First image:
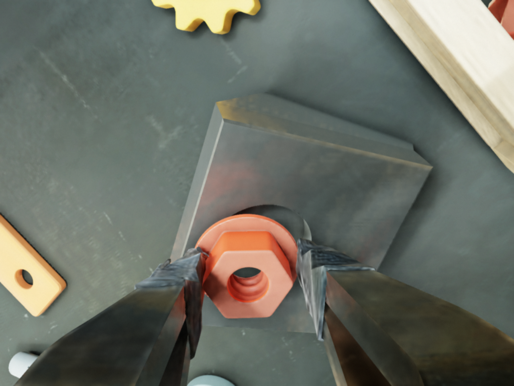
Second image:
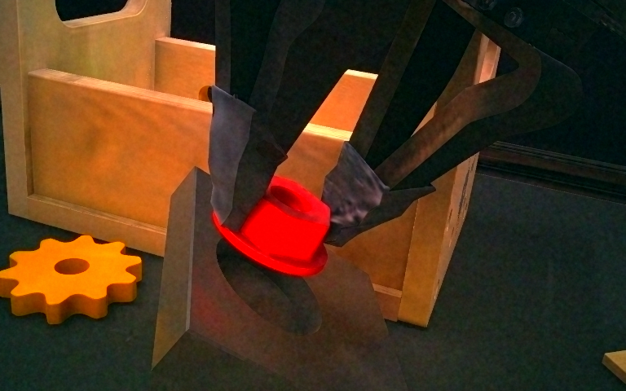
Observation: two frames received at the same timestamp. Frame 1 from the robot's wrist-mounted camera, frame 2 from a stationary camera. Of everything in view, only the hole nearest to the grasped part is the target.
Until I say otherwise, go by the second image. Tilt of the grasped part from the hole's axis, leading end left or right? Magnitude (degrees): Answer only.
Right, 11°
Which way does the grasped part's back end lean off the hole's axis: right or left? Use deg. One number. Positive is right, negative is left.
-11
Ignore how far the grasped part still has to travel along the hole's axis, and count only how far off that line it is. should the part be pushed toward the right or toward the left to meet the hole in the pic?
toward the right
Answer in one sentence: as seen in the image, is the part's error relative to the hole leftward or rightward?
Its error is leftward.
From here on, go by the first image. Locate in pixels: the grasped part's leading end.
[246, 260]
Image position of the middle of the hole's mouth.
[260, 250]
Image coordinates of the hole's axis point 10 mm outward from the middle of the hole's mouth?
[267, 268]
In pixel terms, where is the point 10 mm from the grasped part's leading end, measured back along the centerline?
[247, 278]
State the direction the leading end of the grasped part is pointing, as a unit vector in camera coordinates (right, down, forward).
[-0.06, -0.41, 0.91]
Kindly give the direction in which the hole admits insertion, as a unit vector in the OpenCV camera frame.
[-0.22, -0.50, 0.84]
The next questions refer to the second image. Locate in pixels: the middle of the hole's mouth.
[270, 282]
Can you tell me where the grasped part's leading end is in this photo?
[269, 238]
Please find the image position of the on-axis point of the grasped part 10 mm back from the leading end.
[285, 208]
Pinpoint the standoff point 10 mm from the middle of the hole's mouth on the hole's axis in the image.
[292, 258]
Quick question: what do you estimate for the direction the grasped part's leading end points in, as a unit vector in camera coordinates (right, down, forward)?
[-0.46, 0.82, 0.32]
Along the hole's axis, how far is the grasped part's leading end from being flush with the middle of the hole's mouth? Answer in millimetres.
10 mm
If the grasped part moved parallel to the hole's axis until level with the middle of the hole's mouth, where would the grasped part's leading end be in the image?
[246, 263]
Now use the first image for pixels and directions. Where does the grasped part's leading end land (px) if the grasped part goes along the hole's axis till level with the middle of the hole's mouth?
[239, 241]
